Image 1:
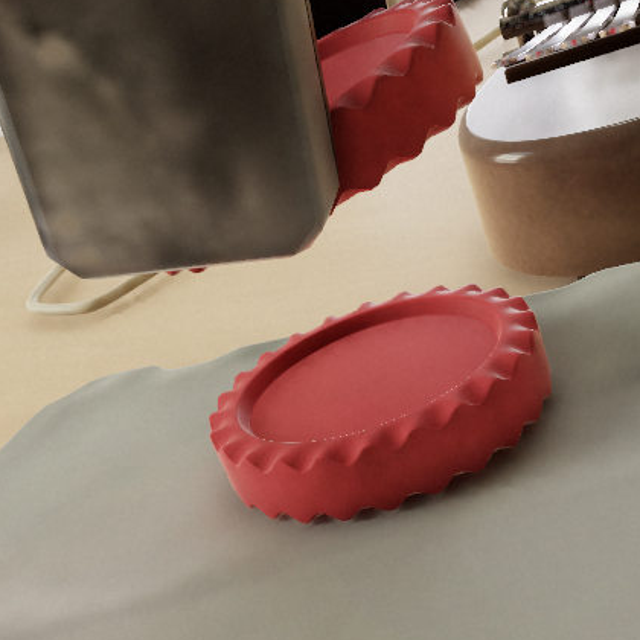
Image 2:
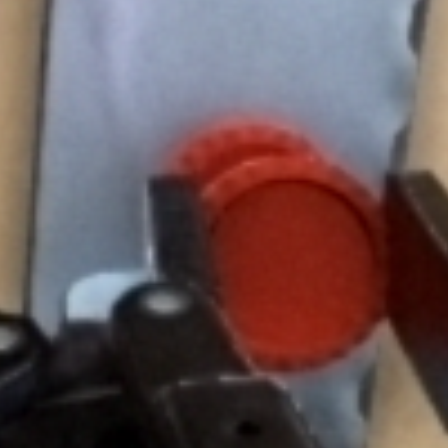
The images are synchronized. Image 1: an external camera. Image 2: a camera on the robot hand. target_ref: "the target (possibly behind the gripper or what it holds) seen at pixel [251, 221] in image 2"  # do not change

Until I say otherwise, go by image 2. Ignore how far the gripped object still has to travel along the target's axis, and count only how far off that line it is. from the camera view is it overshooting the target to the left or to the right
to the right
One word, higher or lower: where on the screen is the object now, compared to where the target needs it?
lower
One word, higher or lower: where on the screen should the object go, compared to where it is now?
higher
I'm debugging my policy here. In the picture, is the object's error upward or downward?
Downward
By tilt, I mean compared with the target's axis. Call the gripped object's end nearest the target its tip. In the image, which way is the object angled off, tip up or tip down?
Tip down
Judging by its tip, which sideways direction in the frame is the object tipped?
Right
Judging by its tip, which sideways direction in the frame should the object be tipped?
Left
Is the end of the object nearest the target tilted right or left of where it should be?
right
